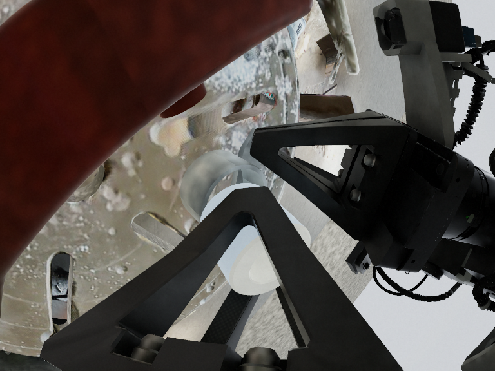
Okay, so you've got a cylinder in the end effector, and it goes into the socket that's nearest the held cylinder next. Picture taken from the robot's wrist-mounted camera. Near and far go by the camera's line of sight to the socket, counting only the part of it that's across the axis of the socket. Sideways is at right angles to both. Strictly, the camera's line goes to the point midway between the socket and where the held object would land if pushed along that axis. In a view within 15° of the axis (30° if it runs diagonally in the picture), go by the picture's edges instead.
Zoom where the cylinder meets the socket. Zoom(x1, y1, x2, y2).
zoom(160, 70, 360, 270)
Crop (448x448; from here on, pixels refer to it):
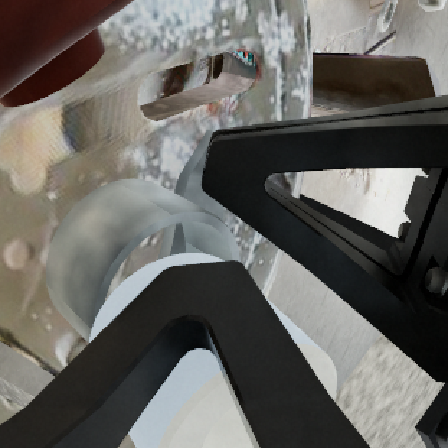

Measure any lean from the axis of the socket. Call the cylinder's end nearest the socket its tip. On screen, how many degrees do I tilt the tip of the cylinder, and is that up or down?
9°, down

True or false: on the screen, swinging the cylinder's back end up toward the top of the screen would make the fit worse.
False
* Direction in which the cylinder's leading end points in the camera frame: [-0.47, -0.46, 0.76]
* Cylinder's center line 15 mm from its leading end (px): (204, 372)
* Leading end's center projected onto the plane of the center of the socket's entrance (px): (142, 305)
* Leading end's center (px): (168, 327)
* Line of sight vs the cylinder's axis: 44°

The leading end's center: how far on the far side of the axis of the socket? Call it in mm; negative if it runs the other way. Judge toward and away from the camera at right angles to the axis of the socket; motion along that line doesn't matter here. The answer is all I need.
-5.9
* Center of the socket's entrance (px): (172, 297)
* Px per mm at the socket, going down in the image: 4.6

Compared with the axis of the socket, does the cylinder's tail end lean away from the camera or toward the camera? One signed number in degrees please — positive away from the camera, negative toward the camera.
-6
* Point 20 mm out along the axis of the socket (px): (233, 342)
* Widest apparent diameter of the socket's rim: 161 px
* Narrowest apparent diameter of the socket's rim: 109 px
